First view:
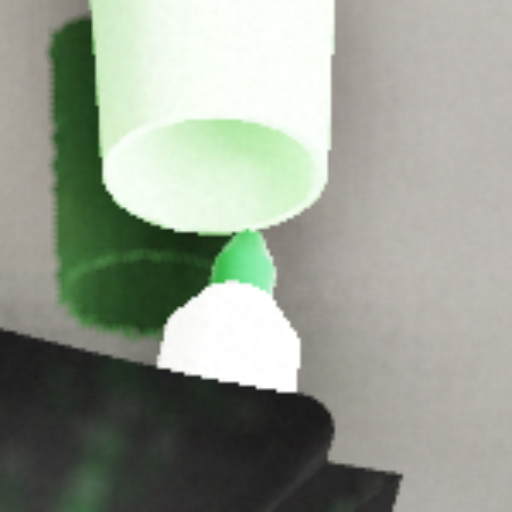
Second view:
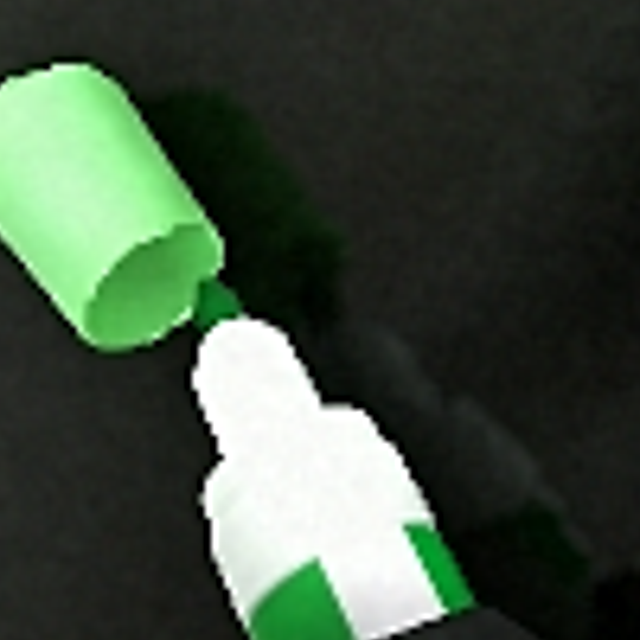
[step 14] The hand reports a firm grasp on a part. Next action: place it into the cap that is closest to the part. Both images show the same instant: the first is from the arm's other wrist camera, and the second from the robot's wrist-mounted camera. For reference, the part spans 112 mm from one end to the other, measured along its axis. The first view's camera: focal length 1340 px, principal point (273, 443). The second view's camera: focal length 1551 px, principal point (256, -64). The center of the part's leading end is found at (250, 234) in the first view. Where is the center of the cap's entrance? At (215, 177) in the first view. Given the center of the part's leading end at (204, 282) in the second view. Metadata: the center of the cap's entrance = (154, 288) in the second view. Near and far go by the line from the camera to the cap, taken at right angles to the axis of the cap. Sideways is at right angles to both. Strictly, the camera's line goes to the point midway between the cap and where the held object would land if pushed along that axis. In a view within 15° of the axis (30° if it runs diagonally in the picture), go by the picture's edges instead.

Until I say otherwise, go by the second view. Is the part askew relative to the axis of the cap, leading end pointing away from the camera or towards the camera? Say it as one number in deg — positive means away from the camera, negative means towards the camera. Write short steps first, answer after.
If it were straight, the part would be seen about 58° from end-on
It's seen about 61° from end-on
Its rear end leans 61 - 58 = 3° away from the camera, so its leading end points towards the camera
Answer: -3
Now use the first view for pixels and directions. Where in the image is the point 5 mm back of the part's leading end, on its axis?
(240, 292)
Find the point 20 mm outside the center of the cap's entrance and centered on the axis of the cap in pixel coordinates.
(219, 444)
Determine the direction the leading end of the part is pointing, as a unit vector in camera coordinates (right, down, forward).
[0.13, -0.87, 0.47]
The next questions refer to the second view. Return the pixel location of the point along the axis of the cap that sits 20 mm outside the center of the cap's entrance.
(272, 447)
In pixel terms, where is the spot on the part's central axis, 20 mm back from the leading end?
(292, 470)
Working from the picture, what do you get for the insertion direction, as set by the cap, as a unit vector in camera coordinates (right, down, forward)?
[-0.55, -0.53, 0.65]
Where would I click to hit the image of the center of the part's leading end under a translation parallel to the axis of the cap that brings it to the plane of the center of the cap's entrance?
(188, 262)
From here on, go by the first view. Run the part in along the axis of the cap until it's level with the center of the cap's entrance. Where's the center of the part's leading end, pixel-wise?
(249, 201)
